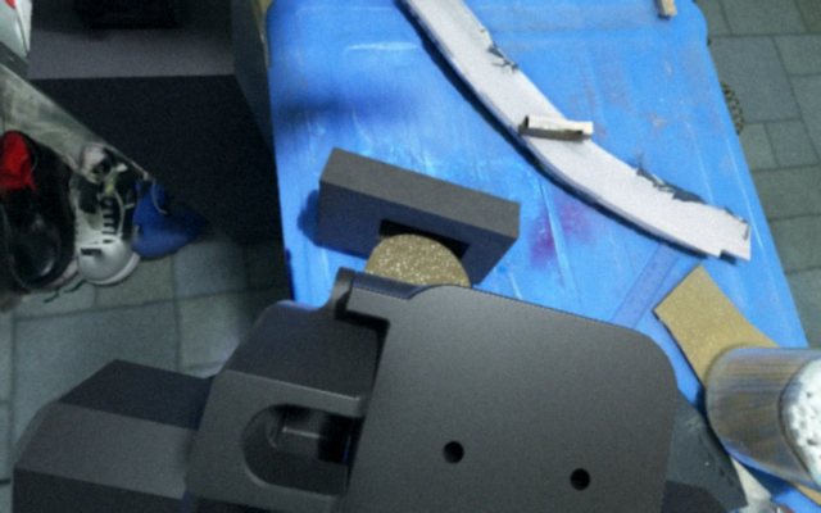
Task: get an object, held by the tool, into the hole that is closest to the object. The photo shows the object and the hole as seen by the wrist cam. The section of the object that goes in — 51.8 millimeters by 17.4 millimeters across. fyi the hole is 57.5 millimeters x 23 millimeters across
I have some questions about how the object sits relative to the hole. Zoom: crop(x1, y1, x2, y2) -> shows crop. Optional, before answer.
crop(320, 130, 520, 330)
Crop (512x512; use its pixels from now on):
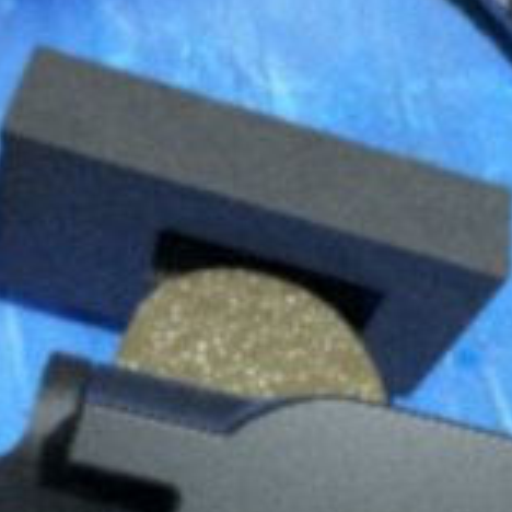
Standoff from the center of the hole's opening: 3.9 mm
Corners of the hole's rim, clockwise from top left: [159, 226], [388, 293], [357, 340], [145, 279]
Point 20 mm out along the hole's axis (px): [249, 353]
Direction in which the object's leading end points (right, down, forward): [0.17, -0.78, 0.60]
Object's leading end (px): [261, 294]

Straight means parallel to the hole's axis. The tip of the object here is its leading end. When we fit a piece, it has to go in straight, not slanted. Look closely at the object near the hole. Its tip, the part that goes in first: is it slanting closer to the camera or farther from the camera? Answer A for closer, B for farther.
B

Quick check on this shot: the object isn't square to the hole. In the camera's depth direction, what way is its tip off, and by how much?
Away from the camera, 3.7°
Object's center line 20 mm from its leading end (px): [247, 360]
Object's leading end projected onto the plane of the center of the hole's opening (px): [263, 282]
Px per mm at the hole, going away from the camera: 2.3
